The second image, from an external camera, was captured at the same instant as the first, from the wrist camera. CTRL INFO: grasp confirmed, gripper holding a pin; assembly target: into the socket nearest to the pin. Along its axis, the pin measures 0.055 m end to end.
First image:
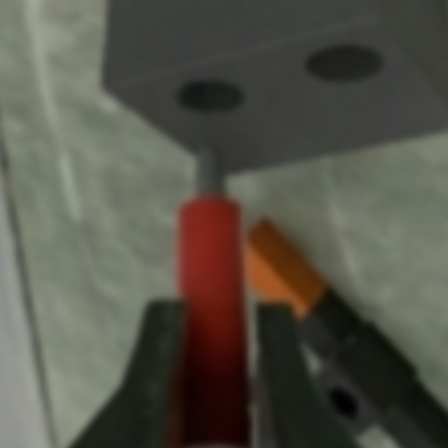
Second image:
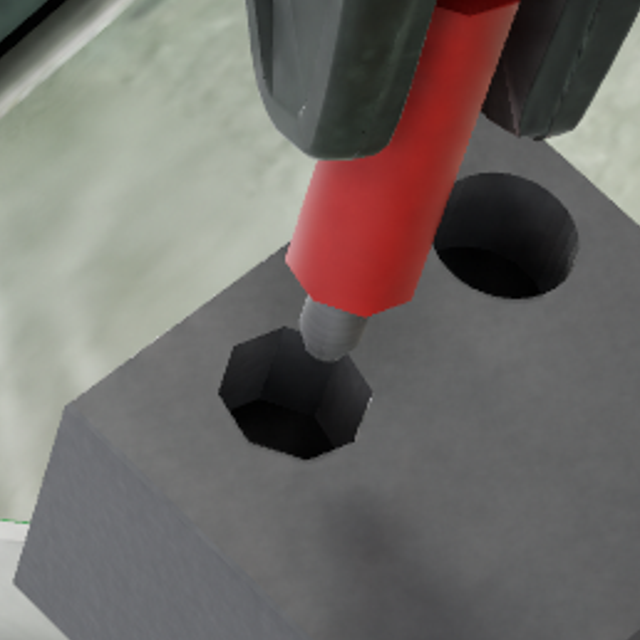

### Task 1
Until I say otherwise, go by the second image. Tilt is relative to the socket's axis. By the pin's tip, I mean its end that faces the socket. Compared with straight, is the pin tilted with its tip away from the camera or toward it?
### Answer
It's tilted with its tip toward the camera.
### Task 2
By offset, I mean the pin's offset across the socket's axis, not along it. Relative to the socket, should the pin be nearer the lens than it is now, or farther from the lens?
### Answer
Farther
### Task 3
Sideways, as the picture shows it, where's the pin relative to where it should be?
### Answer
Too far right
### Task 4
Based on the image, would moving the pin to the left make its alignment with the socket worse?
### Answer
No
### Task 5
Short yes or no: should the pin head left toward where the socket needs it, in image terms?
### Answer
Yes
